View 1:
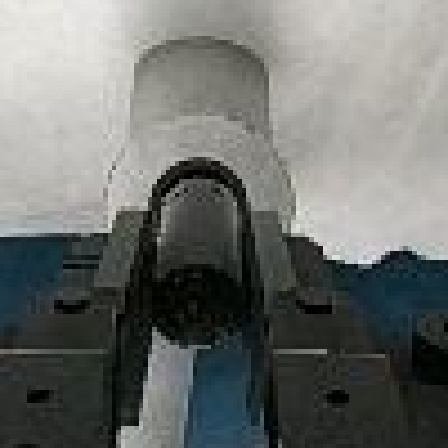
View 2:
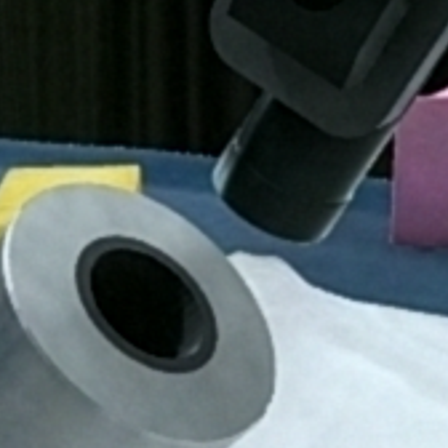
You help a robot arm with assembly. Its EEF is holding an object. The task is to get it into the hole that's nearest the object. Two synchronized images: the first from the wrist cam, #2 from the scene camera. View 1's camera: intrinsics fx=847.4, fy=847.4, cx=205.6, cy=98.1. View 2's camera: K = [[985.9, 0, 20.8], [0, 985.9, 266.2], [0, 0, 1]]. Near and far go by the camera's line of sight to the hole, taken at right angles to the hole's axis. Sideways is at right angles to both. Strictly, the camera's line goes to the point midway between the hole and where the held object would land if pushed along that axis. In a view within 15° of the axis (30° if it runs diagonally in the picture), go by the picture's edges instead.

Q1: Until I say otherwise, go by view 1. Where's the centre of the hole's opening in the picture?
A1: (198, 208)
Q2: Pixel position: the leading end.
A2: (200, 214)
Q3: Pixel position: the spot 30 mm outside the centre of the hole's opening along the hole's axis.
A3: (199, 229)
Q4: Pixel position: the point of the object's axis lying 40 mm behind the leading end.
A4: (197, 299)
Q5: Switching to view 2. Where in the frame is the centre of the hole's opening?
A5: (147, 301)
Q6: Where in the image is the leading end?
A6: (269, 201)
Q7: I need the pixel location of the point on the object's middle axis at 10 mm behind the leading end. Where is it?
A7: (310, 137)
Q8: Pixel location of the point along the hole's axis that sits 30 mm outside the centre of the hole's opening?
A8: (279, 163)
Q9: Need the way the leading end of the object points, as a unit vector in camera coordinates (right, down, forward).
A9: [-0.33, 0.73, 0.60]
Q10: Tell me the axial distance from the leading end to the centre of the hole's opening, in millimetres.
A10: 25.5 mm
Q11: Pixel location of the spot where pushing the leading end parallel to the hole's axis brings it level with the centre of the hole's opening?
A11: (158, 315)
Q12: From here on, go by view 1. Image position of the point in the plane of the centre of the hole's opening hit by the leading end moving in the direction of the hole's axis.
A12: (199, 197)
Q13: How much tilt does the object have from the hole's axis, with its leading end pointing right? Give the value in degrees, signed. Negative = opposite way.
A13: 1
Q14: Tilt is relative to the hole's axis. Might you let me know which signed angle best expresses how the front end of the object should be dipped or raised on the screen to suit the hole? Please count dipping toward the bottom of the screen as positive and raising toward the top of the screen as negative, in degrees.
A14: +11°
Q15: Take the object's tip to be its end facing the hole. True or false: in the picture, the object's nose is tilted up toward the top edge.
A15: True
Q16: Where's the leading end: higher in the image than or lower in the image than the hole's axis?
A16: higher
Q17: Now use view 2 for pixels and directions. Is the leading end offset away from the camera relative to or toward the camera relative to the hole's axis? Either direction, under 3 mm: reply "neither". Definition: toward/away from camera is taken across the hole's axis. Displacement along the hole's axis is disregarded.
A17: neither
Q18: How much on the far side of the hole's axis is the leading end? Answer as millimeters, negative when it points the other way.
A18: -0.5
